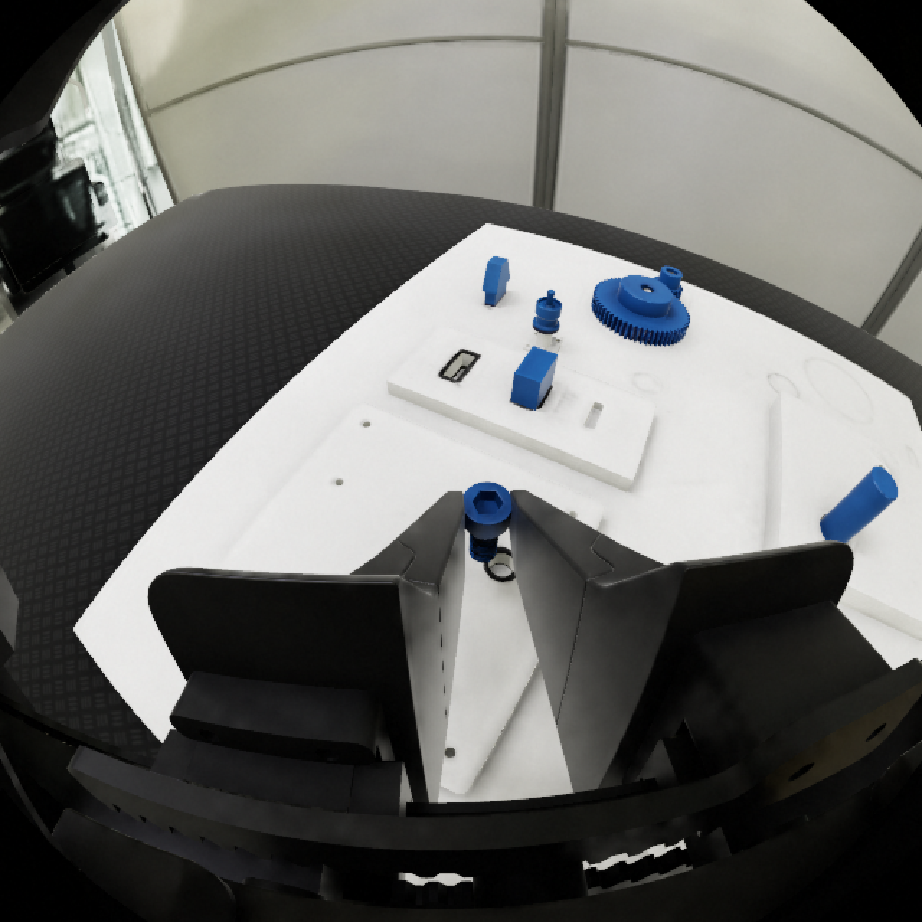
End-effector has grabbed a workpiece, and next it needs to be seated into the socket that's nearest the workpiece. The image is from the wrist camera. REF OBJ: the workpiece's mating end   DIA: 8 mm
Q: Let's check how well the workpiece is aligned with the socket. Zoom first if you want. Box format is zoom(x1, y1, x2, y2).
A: zoom(390, 480, 540, 630)
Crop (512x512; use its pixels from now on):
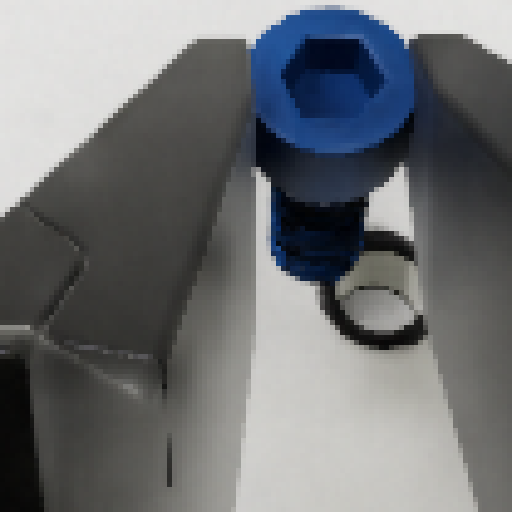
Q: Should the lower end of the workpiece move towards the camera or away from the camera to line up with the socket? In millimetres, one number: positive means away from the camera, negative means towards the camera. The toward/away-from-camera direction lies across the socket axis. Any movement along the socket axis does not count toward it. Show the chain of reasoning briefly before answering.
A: Bottom at [315, 244], socket at [382, 289]
Gap along the axis ≈ 15.0 mm
Pushed straight in, it lands at [307, 312]
Its miss has a component of 33.7 px towards the camera
Scale that way ≈ 9.47 px/mm
Offset = 33.7 / 9.47 = 3.6 mm
=> 3.6
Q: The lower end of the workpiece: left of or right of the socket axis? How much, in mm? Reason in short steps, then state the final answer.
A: Bottom at [315, 244], socket at [382, 289]
Gap along the axis ≈ 15.0 mm
Pushed straight in, it lands at [307, 312]
Its miss has a component of 70.0 px left
Scale that way ≈ 10.43 px/mm
Offset = 70.0 / 10.43 = 6.7 mm
=> left, 6.7 mm
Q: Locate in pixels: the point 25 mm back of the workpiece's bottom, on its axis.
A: [330, 97]
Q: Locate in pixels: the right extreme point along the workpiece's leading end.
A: [361, 251]
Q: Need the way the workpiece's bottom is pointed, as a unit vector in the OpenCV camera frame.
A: [0.00, 0.60, 0.80]
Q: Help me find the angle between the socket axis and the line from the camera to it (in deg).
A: 25 deg
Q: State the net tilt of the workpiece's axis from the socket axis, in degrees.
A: 0 deg
